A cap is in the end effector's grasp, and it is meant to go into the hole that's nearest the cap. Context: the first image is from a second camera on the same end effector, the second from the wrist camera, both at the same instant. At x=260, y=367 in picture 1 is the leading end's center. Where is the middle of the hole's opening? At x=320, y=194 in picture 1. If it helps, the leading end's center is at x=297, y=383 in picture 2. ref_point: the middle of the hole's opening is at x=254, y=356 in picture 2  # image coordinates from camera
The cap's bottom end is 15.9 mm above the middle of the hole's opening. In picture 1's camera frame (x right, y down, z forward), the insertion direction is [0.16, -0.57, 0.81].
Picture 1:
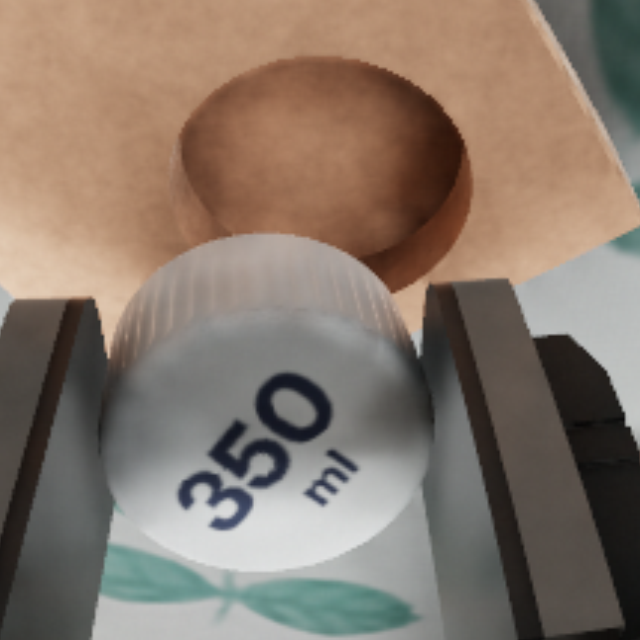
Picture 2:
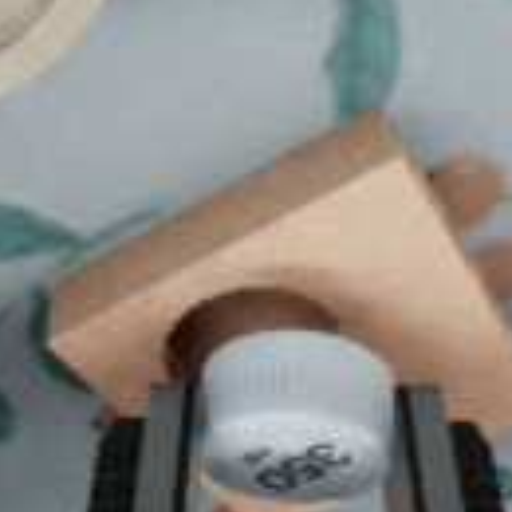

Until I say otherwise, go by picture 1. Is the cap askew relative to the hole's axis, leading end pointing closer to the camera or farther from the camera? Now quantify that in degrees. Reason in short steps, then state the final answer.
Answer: If it were straight, the cap would be seen about 46° from end-on
It's seen about 33° from end-on
Its back end leans 46 - 33 = 13° closer to the camera, so its leading end points farther from the camera
=> 13 deg farther
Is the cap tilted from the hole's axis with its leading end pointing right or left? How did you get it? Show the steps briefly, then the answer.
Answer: Leading end at x=260, y=367
10 mm back along its center line: x=266, y=428
If it were straight, that would be at x=251, y=445
The difference has a component of 14.0 px right
At about 11.12 px/mm, that's 14.0 / 11.12 = 1.3 mm
Its back end leans asin(1.3 / 10) = 7° that way, so its leading end points left
=> left
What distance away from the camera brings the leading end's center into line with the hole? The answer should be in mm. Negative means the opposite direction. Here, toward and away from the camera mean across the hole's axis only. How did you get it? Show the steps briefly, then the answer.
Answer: Picture 1: leading end at x=260, y=367, hole at x=320, y=194
Picture 2: leading end at x=297, y=383, hole at x=254, y=356
Let g be the gap along the axis, d the offset away from picture 1's camera, and s the offset to the right in picture 1
s ≈ -4.7 mm
In picture 1 it looks 17.3 mm out along the axis: 0.57 g + 0.82 d + 0.03 s = 17.3
In picture 2 it looks 4.7 mm out along the axis: 0.71 g - 0.69 d - 0.11 s = 4.7
Solving: g = 15.9 mm, d = 10.2 mm
=> -10.2
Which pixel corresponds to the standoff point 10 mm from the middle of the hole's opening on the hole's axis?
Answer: x=317, y=253
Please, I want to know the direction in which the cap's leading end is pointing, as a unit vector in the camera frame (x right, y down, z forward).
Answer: [0.04, -0.38, 0.93]
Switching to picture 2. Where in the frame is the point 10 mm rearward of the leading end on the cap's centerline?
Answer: x=294, y=439
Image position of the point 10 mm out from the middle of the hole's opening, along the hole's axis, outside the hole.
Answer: x=258, y=399
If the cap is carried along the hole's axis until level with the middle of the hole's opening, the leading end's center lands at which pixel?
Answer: x=288, y=314
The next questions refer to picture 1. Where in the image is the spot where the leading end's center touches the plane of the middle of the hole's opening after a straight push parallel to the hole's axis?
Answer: x=271, y=266
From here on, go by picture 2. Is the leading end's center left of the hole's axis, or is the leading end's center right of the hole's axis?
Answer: right
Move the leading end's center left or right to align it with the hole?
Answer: left
